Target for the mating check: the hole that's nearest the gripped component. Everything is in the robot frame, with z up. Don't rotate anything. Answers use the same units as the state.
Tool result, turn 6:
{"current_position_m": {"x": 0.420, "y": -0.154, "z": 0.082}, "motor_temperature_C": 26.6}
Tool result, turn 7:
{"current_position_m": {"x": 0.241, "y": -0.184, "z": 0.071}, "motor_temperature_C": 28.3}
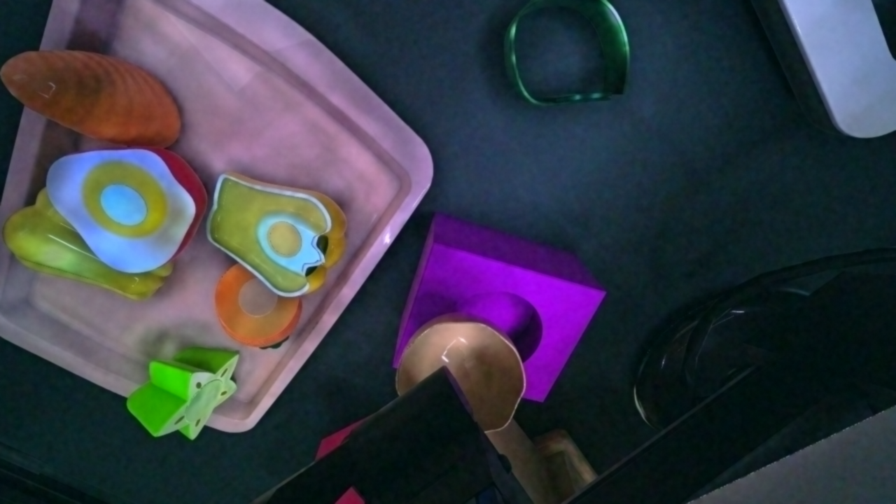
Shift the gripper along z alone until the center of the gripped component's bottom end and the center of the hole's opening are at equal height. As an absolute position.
{"x": 0.241, "y": -0.184, "z": 0.066}
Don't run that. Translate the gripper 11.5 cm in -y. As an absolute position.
{"x": 0.241, "y": -0.299, "z": 0.071}
